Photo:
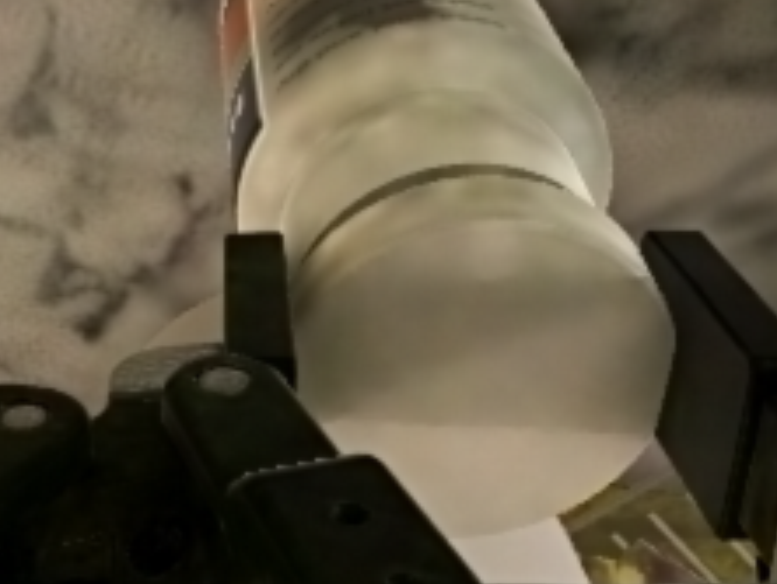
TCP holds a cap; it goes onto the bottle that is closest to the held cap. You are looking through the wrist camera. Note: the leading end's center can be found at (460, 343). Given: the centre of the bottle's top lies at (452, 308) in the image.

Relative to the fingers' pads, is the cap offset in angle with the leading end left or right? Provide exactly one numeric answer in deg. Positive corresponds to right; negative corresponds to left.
-1

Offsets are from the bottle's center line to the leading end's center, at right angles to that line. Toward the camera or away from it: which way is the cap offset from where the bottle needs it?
Away

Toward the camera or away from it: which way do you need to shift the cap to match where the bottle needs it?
Toward

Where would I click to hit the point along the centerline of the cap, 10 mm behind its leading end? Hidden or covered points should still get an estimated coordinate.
(475, 392)

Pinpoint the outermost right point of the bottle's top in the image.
(619, 261)

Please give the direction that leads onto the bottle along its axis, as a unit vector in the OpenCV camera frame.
[-0.01, -0.60, 0.80]

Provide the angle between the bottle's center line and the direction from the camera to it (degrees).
37 degrees

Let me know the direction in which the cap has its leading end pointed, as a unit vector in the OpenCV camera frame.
[-0.01, -0.58, 0.82]

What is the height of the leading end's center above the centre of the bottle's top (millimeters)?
3 mm

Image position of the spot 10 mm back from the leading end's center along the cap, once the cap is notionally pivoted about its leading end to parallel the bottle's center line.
(475, 394)

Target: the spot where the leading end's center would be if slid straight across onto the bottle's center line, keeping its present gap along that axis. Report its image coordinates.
(457, 324)

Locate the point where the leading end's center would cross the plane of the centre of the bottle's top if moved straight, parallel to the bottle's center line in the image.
(456, 327)
